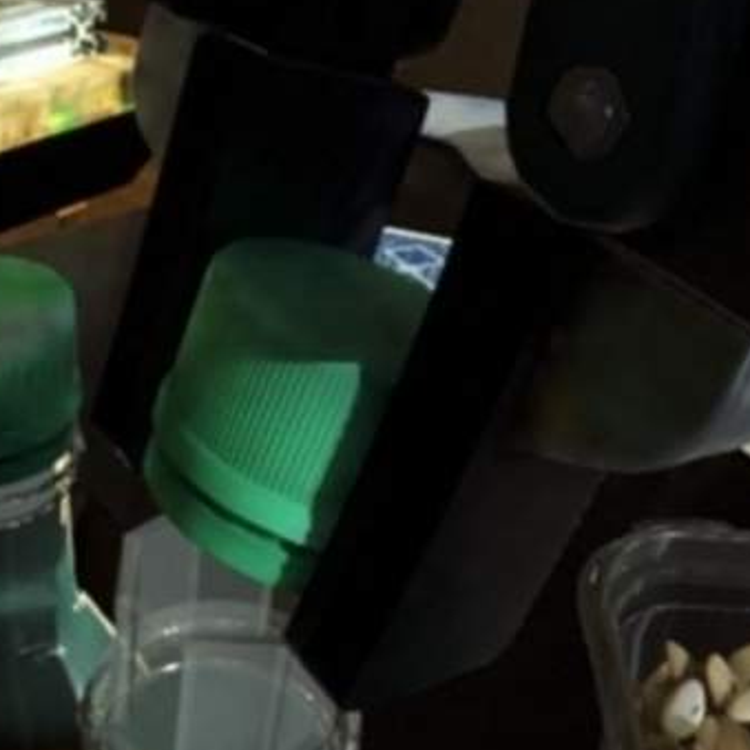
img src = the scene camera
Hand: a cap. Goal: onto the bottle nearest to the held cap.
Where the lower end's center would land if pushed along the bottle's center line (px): [280, 538]
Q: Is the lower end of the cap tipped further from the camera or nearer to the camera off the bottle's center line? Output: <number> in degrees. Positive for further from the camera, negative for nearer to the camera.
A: -6
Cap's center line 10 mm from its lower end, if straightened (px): [296, 402]
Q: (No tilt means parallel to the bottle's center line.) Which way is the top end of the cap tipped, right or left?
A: It's tipped right.
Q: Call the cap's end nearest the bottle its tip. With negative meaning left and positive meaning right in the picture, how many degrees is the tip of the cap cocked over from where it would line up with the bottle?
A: -15°
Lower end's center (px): [284, 505]
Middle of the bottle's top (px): [238, 571]
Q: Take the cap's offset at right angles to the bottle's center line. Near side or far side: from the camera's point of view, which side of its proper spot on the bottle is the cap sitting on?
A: Far side
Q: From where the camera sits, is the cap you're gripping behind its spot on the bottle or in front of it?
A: Behind
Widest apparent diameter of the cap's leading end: 295 px
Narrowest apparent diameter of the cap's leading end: 146 px
